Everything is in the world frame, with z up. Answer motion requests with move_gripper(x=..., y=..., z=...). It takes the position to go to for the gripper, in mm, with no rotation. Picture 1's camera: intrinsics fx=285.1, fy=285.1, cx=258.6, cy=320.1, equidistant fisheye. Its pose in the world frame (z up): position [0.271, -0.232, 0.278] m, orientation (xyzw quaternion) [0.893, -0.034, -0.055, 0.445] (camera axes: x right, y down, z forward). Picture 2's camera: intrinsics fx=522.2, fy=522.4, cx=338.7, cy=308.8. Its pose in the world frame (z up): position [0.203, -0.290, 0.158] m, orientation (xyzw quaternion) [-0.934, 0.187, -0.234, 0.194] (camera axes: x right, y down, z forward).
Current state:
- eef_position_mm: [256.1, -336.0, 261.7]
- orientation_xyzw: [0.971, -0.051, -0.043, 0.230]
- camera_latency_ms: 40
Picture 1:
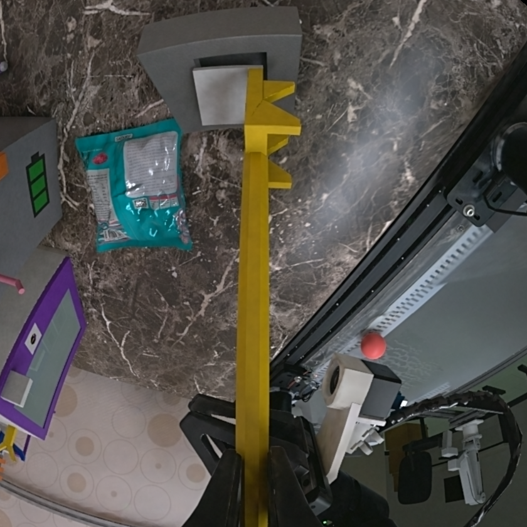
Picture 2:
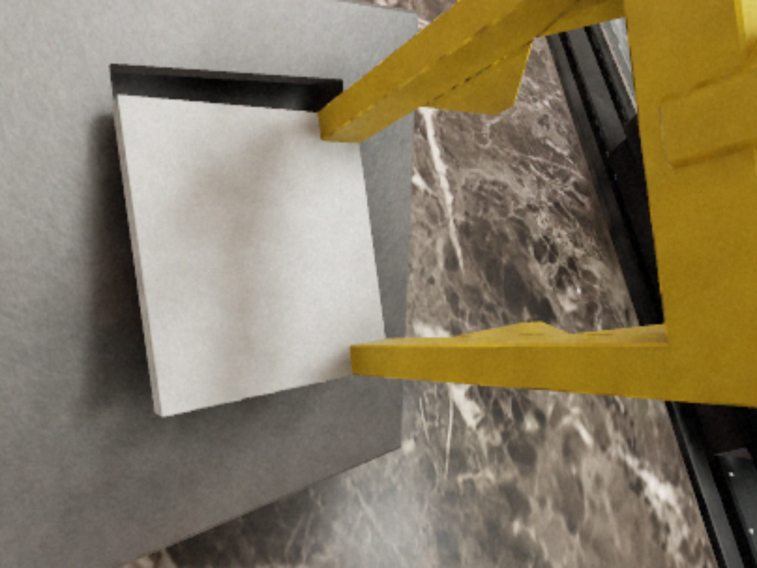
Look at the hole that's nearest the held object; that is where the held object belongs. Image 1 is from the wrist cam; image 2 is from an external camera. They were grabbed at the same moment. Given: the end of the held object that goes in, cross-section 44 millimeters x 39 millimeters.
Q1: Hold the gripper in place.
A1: move_gripper(x=256.1, y=-336.0, z=261.7)
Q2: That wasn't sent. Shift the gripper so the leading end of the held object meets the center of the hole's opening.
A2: move_gripper(x=259.5, y=-325.8, z=257.3)
